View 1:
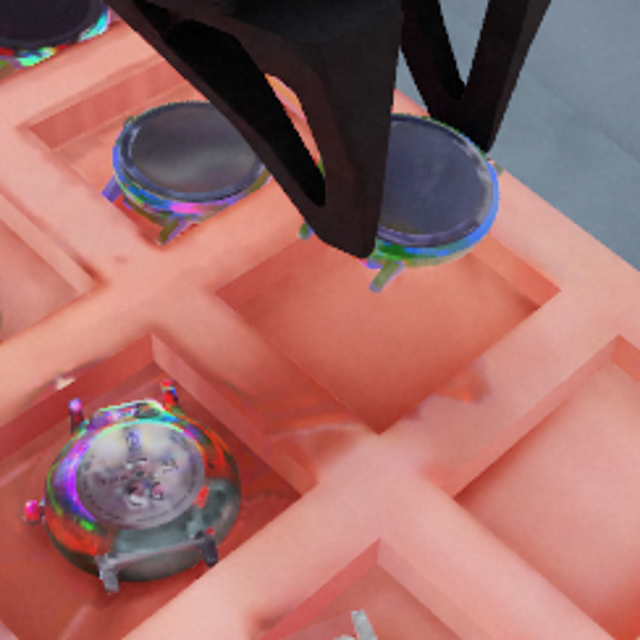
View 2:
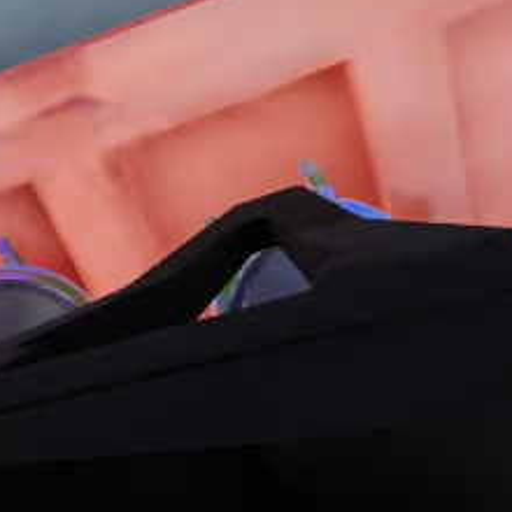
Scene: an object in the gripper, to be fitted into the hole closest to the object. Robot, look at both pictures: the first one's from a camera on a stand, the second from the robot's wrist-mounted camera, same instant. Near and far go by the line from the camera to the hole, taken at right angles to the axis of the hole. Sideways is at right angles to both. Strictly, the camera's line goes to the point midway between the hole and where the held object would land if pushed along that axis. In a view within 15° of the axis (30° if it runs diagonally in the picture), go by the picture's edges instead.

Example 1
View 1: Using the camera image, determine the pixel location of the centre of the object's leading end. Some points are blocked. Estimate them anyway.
x=403, y=207
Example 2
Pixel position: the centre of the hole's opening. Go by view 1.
x=393, y=291
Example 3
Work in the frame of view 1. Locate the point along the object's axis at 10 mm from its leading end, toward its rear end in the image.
x=410, y=180
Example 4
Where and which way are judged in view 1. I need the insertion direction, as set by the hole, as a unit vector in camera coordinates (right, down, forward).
[-0.18, 0.63, 0.75]
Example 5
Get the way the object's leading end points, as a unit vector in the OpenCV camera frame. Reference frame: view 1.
[-0.27, 0.55, 0.79]
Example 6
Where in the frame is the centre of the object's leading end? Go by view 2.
x=306, y=291
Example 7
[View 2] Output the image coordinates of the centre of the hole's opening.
x=277, y=236
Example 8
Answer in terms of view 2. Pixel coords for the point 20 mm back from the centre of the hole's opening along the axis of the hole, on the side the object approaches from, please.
x=292, y=268
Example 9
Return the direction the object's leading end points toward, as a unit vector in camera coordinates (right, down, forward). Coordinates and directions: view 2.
[-0.24, -0.43, 0.87]
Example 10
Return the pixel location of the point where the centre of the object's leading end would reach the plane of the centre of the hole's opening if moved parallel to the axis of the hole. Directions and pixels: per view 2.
x=280, y=236
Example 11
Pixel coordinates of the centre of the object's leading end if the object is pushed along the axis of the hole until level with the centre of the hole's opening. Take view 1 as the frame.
x=394, y=294
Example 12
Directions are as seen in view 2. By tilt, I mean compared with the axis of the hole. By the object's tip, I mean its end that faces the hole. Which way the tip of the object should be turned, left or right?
It should be turned to the right.
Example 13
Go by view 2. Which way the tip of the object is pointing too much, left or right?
It points too much to the left.
